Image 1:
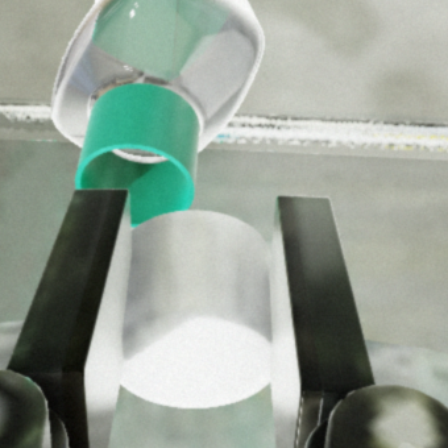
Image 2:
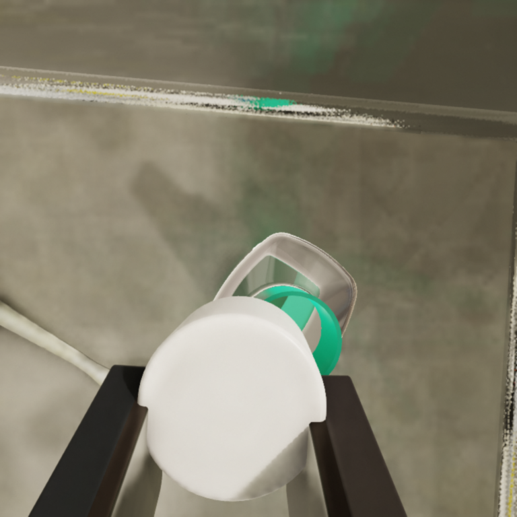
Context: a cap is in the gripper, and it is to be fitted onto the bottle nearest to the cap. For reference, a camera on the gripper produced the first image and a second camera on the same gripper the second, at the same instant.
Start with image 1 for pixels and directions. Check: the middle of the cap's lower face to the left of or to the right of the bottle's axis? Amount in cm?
1.1 cm right

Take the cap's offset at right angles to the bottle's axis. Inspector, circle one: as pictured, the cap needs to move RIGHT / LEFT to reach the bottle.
Left

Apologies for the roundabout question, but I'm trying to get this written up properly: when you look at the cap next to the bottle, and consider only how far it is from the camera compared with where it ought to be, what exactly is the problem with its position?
It's too close to the camera

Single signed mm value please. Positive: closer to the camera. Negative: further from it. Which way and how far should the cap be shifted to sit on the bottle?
-3

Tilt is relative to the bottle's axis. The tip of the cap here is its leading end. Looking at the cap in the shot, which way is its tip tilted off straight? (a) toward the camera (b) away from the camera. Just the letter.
b

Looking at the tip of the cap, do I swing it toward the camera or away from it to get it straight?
Toward

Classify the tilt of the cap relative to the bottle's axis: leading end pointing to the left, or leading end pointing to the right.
left

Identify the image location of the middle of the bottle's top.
(134, 188)

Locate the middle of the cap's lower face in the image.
(193, 262)

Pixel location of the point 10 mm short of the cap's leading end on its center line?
(194, 317)

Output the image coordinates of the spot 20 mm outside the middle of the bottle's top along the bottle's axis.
(119, 284)

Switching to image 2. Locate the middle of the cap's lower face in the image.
(239, 368)

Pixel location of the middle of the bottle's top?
(292, 341)

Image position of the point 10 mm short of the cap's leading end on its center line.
(235, 388)

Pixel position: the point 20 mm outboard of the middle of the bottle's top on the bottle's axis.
(310, 366)

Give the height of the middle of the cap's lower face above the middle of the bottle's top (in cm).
1.6

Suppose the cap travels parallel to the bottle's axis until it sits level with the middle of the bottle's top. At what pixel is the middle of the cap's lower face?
(237, 347)

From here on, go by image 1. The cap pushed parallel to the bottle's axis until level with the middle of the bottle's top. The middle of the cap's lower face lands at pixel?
(199, 184)
